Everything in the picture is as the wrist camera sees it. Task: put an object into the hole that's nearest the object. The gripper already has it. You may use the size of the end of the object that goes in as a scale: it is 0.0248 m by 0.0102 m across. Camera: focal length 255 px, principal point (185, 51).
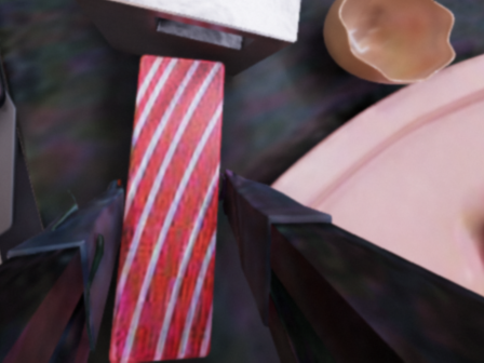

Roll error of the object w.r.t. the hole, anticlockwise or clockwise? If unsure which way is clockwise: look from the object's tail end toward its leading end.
clockwise
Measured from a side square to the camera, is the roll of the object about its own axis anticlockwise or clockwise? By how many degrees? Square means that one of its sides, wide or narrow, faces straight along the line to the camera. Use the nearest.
8° clockwise
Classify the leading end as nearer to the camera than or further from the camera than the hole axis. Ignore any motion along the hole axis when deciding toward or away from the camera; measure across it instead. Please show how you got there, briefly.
Leading end at (181, 60), hole at (201, 34)
Gap along the axis ≈ 5.2 mm
Pushed straight in, it lands at (185, 44)
Its miss has a component of 13.0 px further from the camera
Scale that way ≈ 1.04 px/mm
Offset = 13.0 / 1.04 = 12.5 mm
Answer: further
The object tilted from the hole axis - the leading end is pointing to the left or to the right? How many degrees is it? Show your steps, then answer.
Leading end at (181, 60)
50 mm back along its center line: (167, 238)
If it were straight, that would be at (140, 243)
The difference has a component of 25.6 px to the right
At about 3.73 px/mm, that's 25.6 / 3.73 = 6.9 mm
Its tail end leans asin(6.9 / 50) = 8° that way, so its leading end points to the left
Answer: 8° left
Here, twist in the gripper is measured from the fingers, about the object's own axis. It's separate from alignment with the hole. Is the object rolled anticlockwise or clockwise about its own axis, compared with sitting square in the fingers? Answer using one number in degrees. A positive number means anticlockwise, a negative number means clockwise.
-6
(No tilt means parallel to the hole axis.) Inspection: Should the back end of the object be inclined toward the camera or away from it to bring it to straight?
The back end should be inclined 5° toward the camera.
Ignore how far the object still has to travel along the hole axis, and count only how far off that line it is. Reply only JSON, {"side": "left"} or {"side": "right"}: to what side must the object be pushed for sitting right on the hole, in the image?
{"side": "right"}
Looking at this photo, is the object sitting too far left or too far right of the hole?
It's sitting too far left.
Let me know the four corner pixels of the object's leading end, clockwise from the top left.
(140, 53), (225, 62), (215, 65), (141, 58)
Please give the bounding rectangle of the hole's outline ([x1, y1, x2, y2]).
[154, 16, 255, 50]
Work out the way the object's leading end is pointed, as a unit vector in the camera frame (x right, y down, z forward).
[0.08, -0.98, 0.16]
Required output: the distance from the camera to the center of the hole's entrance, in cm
6.8 cm
